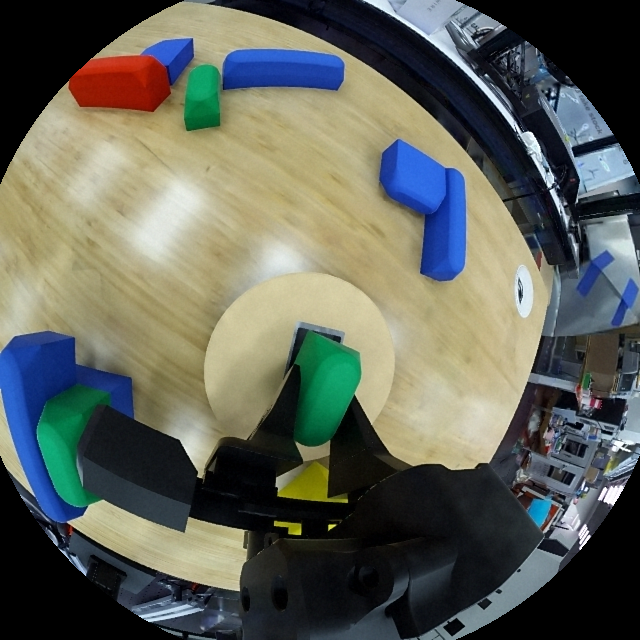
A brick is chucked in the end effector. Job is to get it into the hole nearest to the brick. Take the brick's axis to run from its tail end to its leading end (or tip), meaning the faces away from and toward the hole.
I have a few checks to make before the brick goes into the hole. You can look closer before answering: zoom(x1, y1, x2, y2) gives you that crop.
zoom(220, 280, 420, 480)
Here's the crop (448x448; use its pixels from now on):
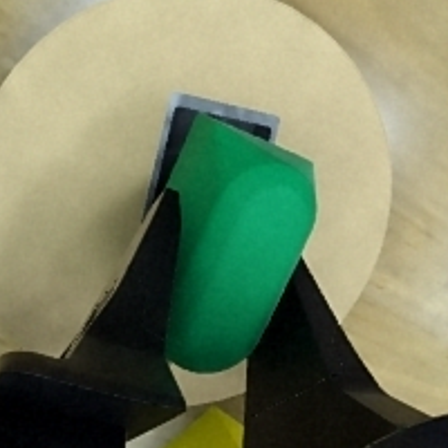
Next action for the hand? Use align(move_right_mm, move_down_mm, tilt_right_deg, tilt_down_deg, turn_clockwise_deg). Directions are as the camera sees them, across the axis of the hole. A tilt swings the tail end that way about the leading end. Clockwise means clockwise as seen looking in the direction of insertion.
align(2.2, -1.0, 2, -2, -10)
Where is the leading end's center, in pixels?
(202, 228)
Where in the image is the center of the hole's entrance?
(201, 216)
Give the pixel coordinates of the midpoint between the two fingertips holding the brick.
(213, 217)
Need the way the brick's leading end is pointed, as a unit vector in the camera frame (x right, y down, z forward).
[-0.29, -0.09, 0.95]
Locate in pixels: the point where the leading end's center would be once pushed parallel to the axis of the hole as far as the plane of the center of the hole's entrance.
(194, 220)
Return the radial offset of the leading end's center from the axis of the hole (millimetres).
2 mm
